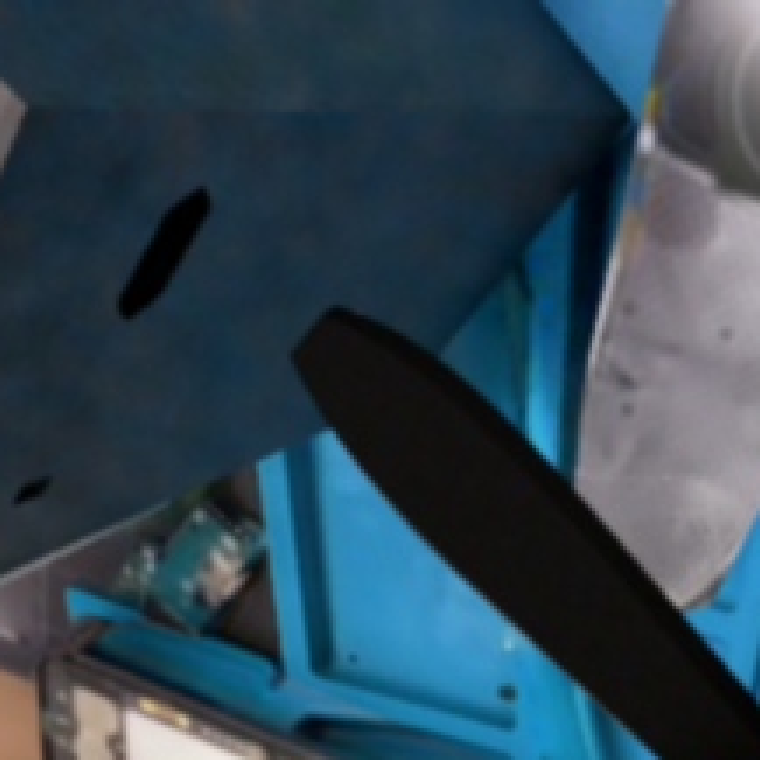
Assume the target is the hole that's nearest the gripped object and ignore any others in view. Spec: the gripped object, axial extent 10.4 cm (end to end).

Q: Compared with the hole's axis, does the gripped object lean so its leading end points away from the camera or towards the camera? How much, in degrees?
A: Towards, 4°

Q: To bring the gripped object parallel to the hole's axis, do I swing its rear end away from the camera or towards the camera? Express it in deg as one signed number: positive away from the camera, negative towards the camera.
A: -4

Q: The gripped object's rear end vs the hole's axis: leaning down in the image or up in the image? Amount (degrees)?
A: 0°

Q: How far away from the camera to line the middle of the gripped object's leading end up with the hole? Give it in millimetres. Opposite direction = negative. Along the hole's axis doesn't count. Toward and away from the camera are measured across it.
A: 8.7

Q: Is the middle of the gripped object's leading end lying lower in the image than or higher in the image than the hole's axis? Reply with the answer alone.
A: Higher
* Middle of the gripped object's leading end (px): [315, 330]
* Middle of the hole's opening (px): [163, 256]
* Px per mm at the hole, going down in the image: 15.0
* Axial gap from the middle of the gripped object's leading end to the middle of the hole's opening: 11.9 mm
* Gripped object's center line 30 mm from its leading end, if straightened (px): [650, 668]
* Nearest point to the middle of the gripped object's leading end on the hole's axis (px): [303, 394]
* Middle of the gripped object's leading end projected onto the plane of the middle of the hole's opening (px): [155, 168]
